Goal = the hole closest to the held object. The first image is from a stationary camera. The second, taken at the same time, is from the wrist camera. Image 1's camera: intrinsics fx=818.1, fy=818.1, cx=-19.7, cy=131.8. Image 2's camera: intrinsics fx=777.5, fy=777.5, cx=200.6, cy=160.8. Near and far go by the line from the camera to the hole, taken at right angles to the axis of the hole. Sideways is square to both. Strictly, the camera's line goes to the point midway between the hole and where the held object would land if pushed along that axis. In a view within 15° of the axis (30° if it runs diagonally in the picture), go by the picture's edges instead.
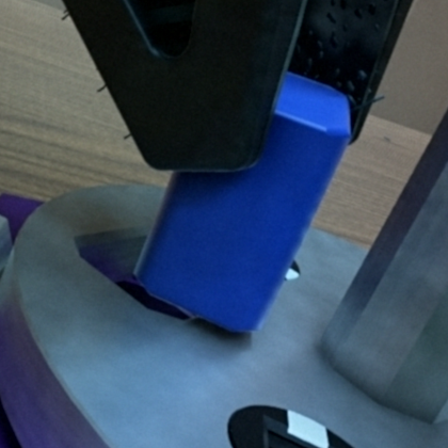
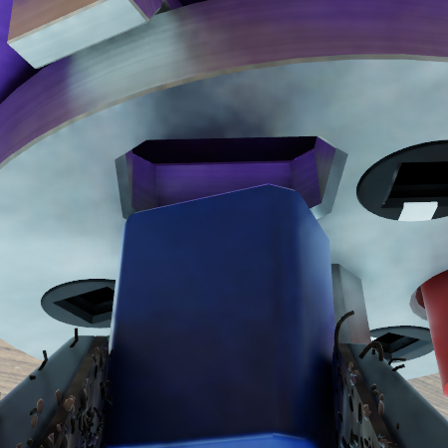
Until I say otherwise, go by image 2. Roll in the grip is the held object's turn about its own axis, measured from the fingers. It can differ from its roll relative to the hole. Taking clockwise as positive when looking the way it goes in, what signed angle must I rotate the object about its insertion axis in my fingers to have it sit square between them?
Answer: 24°
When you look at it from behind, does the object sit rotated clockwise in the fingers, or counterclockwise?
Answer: counterclockwise
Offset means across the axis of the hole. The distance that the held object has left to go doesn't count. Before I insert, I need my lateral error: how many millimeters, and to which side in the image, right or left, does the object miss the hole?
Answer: 0.9 mm, left
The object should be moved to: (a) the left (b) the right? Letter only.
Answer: b
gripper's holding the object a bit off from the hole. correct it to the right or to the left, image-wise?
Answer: to the right
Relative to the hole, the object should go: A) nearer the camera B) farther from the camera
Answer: A
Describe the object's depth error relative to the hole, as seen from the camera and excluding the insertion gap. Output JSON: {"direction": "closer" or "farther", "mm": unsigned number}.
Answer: {"direction": "farther", "mm": 6.6}
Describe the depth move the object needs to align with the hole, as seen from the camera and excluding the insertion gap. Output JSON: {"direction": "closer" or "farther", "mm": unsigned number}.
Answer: {"direction": "closer", "mm": 6.6}
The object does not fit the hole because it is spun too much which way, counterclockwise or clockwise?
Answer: counterclockwise
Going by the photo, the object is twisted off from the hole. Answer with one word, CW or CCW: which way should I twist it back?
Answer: CW
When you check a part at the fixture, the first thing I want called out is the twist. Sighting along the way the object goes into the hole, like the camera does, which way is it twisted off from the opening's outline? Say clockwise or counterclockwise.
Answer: counterclockwise
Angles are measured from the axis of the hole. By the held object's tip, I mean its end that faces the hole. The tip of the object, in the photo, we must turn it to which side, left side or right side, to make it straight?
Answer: left
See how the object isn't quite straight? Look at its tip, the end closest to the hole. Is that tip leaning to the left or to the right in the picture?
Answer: Right
